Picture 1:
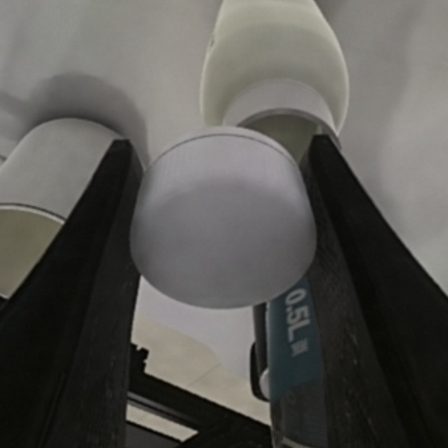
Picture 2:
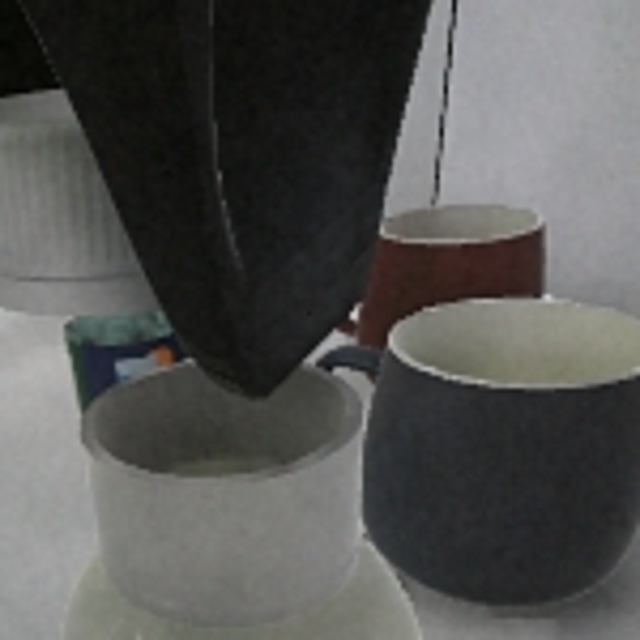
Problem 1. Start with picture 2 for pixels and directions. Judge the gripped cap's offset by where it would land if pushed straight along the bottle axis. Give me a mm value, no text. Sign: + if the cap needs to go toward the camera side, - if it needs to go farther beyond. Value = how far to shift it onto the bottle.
11
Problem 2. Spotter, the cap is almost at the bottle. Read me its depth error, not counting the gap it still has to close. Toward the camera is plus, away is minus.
-11 mm
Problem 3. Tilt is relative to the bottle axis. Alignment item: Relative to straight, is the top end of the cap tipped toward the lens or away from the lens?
The top end is tipped 3° toward the lens.
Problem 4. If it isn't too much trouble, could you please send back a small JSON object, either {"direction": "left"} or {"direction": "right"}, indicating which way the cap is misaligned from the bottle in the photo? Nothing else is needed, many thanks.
{"direction": "left"}
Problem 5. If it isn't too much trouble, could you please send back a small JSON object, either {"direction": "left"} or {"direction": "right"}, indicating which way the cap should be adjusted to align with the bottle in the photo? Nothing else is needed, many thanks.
{"direction": "right"}
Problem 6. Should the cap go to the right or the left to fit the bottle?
It should go to the right.
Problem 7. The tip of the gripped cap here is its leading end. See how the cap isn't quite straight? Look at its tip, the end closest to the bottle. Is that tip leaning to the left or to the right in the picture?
Left
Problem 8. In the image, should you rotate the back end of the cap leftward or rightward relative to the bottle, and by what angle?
Leftward, 4°
